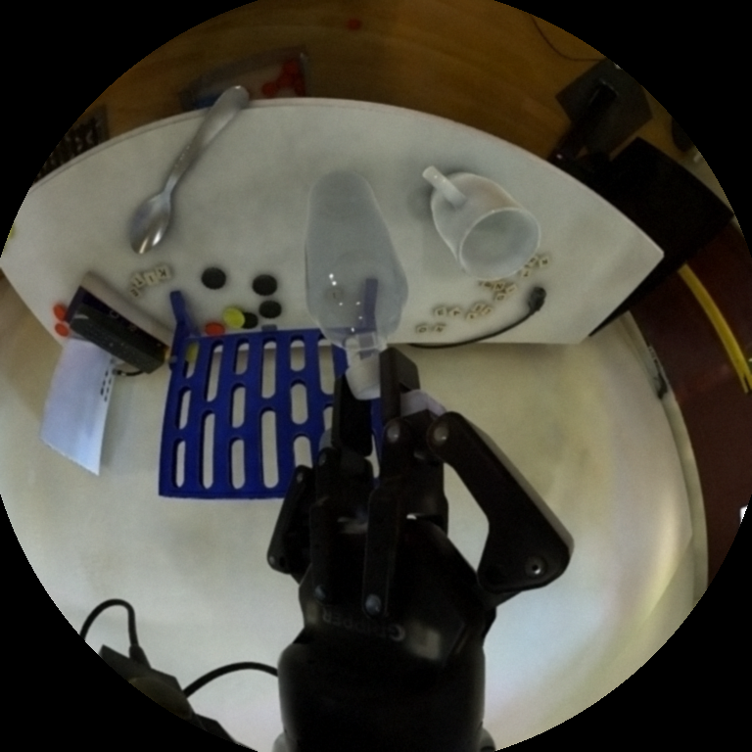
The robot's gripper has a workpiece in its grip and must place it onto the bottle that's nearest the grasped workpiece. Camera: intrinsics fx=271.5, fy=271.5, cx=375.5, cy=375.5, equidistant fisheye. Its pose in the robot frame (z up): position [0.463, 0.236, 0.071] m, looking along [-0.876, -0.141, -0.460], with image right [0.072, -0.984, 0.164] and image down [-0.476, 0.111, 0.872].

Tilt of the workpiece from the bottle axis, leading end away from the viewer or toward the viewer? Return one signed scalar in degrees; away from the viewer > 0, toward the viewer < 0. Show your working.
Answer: If it were straight, the workpiece would be seen about 61° from end-on
It's seen about 69° from end-on
Its rear end leans 69 - 61 = 8° away from the viewer, so its leading end points toward the viewer
Answer: -8
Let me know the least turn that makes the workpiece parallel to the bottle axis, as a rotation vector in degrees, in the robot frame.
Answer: [-7, 8, 0]
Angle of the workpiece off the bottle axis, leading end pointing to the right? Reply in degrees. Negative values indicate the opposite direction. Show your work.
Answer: Leading end at (372, 367)
10 mm back along its center line: (377, 385)
If it were straight, that would be at (375, 384)
The difference has a component of 2.1 px to the right
At about 2.03 px/mm, that's 2.1 / 2.03 = 1.0 mm
Its rear end leans asin(1.0 / 10) = 6° that way, so its leading end points to the left
Answer: -6
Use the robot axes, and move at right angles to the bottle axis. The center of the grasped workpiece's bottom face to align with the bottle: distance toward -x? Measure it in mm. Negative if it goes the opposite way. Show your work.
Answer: Move to the right ≈ -1.6 mm, along [0.14, -0.99, 0.00]
Move away from the viewer ≈ 0.3 mm, along [-0.99, -0.14, 0.00]
x: -1.6 × 0.14 + 0.3 × -0.99 = -0.5 mm
Answer: 0.5
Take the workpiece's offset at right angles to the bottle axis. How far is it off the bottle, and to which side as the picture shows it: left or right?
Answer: 1.6 mm to the right
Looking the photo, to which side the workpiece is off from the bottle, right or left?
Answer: Right
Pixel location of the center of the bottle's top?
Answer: (367, 359)
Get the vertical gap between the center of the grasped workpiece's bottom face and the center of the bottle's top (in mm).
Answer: 5.2 mm
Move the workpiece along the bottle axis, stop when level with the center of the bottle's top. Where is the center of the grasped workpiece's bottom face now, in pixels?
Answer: (370, 358)
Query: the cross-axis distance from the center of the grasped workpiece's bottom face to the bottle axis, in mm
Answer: 1.6 mm
